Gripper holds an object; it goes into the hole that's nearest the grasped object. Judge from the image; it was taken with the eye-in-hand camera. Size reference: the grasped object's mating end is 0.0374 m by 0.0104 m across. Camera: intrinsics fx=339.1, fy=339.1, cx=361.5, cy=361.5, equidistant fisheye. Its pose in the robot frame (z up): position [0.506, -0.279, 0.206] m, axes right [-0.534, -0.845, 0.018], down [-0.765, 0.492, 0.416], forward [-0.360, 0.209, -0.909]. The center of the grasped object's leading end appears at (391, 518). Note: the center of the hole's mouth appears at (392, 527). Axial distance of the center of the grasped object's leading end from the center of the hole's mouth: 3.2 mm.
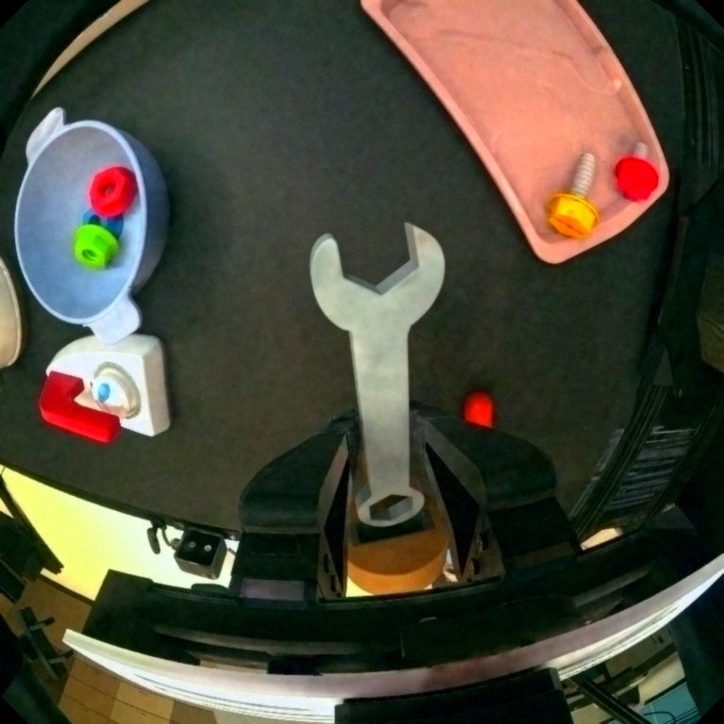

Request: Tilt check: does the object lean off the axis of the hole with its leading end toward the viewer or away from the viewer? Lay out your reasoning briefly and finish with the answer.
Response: Leading end at (391, 518)
50 mm back along its center line: (387, 467)
If it were straight, that would be at (386, 457)
The difference has a component of 9.3 px toward the viewer
At about 1.31 px/mm, that's 9.3 / 1.31 = 7.1 mm
Its tail end leans asin(7.1 / 50) = 8° that way, so its leading end points away from the viewer
=> Away
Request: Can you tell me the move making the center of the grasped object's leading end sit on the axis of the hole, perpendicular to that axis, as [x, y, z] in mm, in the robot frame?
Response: [0.0, 0.0, 4.4]
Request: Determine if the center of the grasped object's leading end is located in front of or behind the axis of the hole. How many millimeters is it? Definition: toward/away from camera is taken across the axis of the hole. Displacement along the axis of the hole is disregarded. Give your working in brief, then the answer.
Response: Leading end at (391, 518), hole at (392, 527)
Gap along the axis ≈ 3.2 mm
Pushed straight in, it lands at (391, 521)
Its miss has a component of 5.6 px away from the viewer
Scale that way ≈ 1.26 px/mm
Offset = 5.6 / 1.26 = 4.4 mm
=> Behind, 4.4 mm
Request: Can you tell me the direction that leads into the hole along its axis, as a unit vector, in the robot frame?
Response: [-0.90, 0.44, 0.00]
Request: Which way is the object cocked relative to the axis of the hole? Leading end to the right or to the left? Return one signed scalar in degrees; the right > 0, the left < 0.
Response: 0
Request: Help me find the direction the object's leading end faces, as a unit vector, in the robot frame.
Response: [-0.89, 0.44, -0.14]
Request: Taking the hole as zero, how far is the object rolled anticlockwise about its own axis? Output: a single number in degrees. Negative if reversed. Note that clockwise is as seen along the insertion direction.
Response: 1
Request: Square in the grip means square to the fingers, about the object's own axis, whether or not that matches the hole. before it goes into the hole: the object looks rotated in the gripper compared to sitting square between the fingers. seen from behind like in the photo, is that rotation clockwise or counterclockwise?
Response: counterclockwise
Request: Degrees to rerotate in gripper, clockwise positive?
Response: +8°
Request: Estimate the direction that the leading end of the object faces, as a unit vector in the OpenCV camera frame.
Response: [0.10, 0.84, 0.54]
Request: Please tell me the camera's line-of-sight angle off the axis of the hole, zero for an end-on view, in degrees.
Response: 37°
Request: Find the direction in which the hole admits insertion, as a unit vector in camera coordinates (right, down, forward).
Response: [0.11, 0.90, 0.42]
